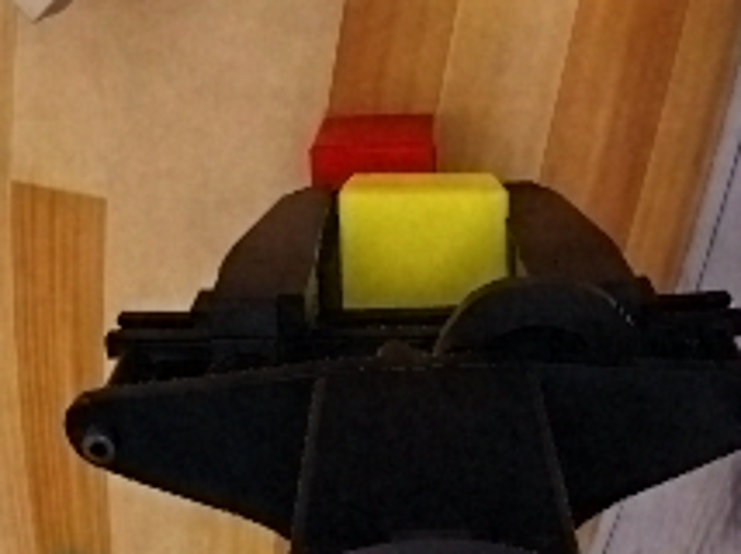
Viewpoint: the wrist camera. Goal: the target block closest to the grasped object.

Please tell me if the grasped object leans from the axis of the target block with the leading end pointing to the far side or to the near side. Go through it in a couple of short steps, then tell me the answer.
If it were straight, the grasped object would be seen about 24° from end-on
It's seen about 10° from end-on
Its back end leans 24 - 10 = 14° to the near side, so its leading end points to the far side
So: Far side
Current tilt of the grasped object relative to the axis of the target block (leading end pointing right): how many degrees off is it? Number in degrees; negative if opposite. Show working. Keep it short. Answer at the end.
Leading end at (422, 243)
20 mm back along its center line: (423, 261)
If it were straight, that would be at (423, 286)
The difference has a component of 1.0 px left
At about 5.33 px/mm, that's 1.0 / 5.33 = 0.2 mm
Its back end leans asin(0.2 / 20) = 1° that way, so its leading end points right
So: +1
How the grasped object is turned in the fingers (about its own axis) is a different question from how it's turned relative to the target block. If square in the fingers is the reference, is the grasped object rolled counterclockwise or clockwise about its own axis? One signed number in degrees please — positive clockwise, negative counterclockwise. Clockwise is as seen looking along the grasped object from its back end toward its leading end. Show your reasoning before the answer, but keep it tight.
Across its leading end, its midline runs from (350, 243) to (493, 242)
Square in the fingers, that would run from (351, 245) to (493, 240)
So it's rolled about 2° clockwise
So: +2
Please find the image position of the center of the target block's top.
(375, 204)
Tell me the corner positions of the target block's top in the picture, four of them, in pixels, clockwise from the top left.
(308, 148), (435, 143), (439, 258), (318, 262)
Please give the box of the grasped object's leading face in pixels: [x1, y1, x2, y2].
[350, 173, 493, 311]
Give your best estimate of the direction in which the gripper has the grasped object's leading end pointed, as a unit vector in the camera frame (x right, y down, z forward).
[-0.08, -0.07, 0.99]
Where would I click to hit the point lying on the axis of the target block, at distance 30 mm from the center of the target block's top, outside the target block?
(369, 257)
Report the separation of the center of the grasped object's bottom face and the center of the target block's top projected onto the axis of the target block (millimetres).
25.9 mm
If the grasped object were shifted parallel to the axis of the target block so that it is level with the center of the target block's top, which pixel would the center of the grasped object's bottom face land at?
(421, 199)
